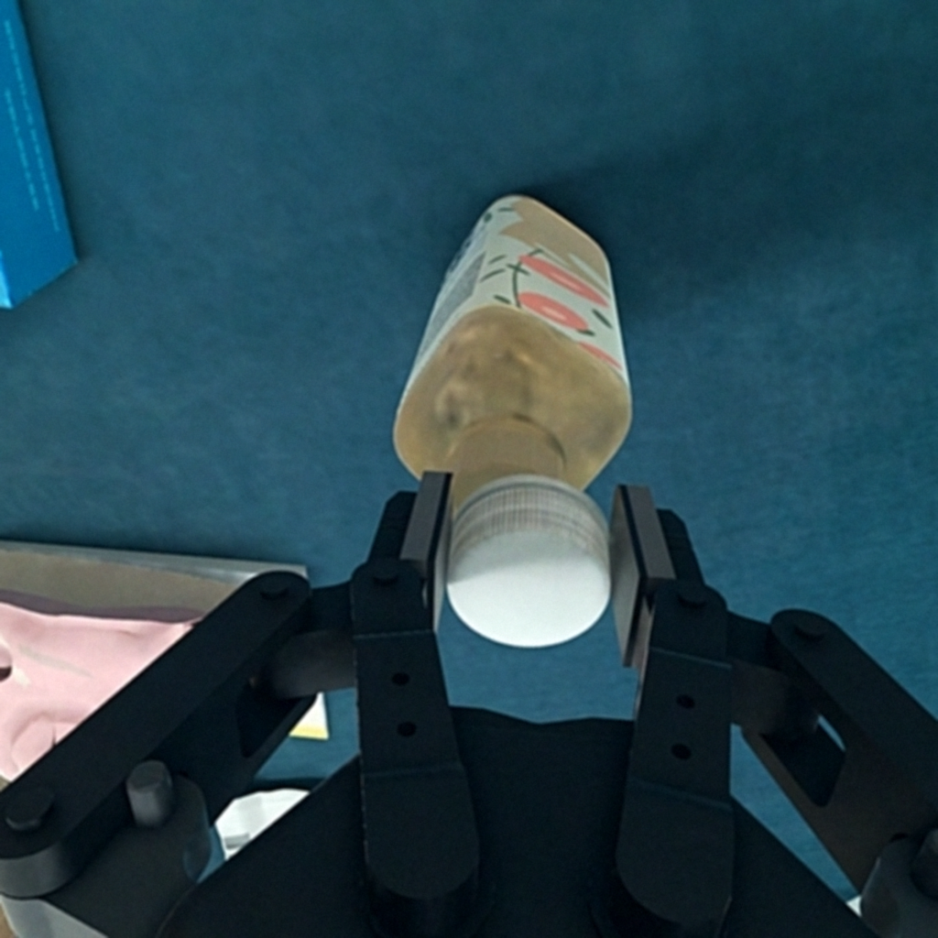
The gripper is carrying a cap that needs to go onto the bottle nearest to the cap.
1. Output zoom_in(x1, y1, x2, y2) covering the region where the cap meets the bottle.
zoom_in(330, 340, 640, 650)
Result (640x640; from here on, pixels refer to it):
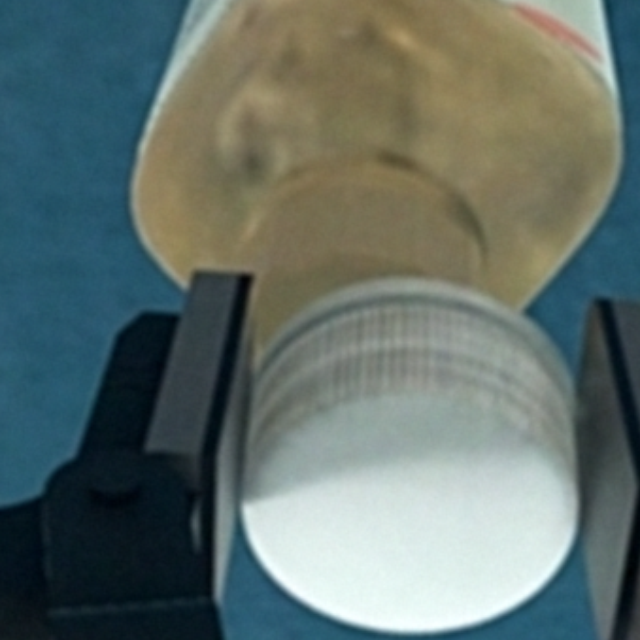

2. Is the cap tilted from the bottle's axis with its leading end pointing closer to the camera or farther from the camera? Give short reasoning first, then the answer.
Leading end at [409, 408]
10 mm back along its center line: [409, 466]
If it were straight, that would be at [407, 464]
The difference has a component of 2.4 px farther from the camera
At about 6.93 px/mm, that's 2.4 / 6.93 = 0.3 mm
Its rear end leans asin(0.3 / 10) = 2° that way, so its leading end points closer to the camera
Answer: Closer

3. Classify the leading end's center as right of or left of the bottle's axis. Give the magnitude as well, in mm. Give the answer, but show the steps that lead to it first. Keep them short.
Leading end at [409, 408], bottle at [352, 367]
Gap along the axis ≈ 2.9 mm
Pushed straight on, it lands at [410, 393]
Its miss has a component of 60.1 px right
Scale that way ≈ 8.5 px/mm
Offset = 60.1 / 8.5 = 7.1 mm
Answer: 7.1 mm right

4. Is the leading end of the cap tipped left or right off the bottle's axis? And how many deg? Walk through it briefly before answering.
Leading end at [409, 408]
10 mm back along its center line: [409, 466]
If it were straight, that would be at [407, 464]
The difference has a component of 2.1 px right
At about 9.0 px/mm, that's 2.1 / 9.0 = 0.2 mm
Its rear end leans asin(0.2 / 10) = 1° that way, so its leading end points left
Answer: 1 degree left

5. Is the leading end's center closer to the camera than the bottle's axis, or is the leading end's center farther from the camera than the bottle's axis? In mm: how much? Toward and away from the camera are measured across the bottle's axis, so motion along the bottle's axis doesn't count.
3.1 mm farther

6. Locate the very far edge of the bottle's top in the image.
[345, 473]

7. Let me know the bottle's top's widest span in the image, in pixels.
271

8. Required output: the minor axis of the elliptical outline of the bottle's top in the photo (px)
218

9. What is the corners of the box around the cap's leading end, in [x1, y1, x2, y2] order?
[248, 275, 573, 526]

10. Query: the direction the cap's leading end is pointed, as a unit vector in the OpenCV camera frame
[0.07, -0.57, 0.82]

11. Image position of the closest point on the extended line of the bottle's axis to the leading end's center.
[350, 382]
